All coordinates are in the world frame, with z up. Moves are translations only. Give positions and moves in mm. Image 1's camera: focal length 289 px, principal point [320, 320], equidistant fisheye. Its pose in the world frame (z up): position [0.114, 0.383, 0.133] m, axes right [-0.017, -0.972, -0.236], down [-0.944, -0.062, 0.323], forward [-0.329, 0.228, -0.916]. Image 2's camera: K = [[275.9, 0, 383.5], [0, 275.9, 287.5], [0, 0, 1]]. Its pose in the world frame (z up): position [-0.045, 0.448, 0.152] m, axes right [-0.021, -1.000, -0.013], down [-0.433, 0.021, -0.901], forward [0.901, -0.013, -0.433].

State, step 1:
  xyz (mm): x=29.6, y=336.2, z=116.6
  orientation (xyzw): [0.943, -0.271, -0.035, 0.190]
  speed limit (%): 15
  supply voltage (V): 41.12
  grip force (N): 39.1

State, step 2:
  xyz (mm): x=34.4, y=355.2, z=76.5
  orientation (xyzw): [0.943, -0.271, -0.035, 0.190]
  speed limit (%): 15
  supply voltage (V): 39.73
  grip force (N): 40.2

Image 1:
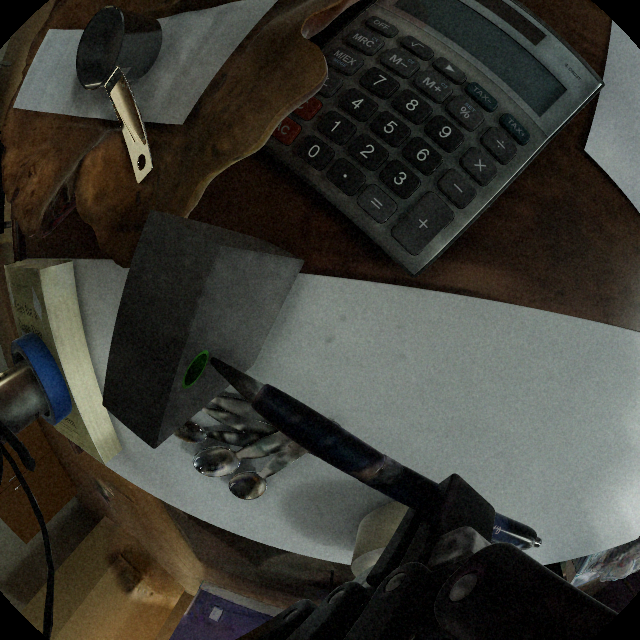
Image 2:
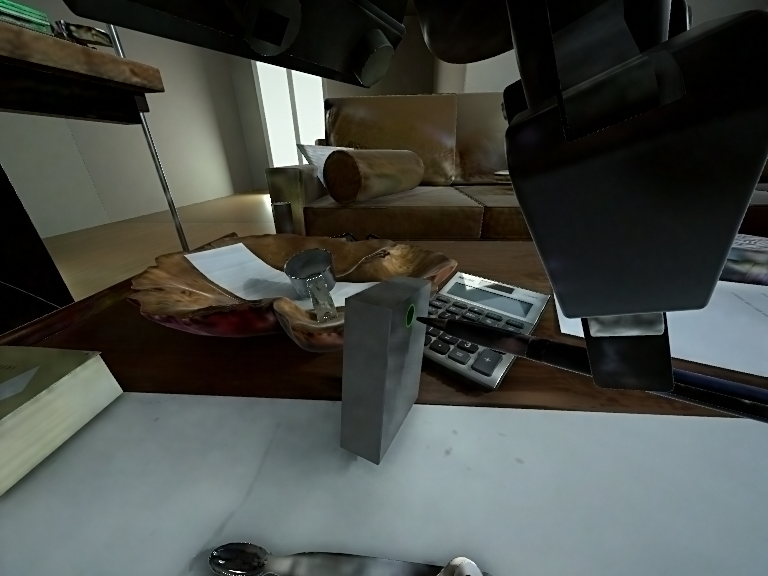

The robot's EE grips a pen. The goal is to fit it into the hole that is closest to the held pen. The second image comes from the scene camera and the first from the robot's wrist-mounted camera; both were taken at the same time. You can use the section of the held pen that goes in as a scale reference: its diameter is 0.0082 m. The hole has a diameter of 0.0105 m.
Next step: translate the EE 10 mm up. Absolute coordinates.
x=34.4, y=355.2, z=86.5
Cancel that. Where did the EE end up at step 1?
x=29.6, y=336.2, z=116.6
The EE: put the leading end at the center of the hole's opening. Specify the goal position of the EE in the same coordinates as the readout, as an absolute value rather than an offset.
x=32.1, y=358.7, z=79.7
